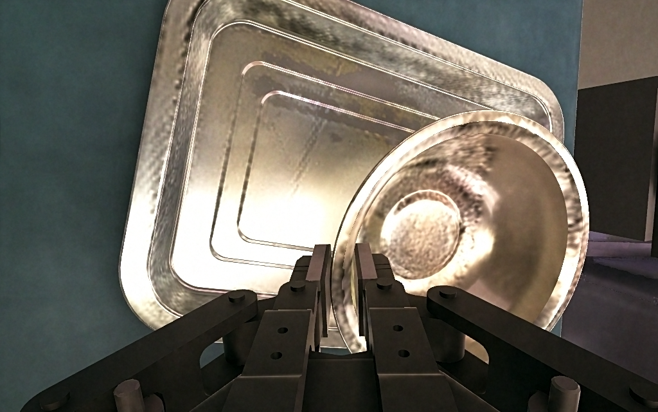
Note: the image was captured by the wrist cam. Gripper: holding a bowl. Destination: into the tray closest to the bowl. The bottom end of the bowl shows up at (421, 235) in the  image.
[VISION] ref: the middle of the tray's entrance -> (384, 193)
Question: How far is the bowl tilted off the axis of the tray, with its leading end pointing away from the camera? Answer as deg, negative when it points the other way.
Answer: +0.7
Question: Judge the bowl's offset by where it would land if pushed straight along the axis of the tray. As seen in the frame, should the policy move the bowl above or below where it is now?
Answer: Above
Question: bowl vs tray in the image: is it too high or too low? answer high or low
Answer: low
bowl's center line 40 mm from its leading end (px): (469, 262)
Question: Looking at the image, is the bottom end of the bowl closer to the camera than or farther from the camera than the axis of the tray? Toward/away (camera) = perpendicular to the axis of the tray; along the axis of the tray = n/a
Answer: farther
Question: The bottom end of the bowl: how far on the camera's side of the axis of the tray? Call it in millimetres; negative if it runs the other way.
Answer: -21.1
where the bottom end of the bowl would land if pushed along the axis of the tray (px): (407, 230)
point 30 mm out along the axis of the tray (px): (414, 199)
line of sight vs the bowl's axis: 35.8°
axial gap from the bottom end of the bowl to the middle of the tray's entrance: 14.4 mm
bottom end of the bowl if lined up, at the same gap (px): (398, 196)
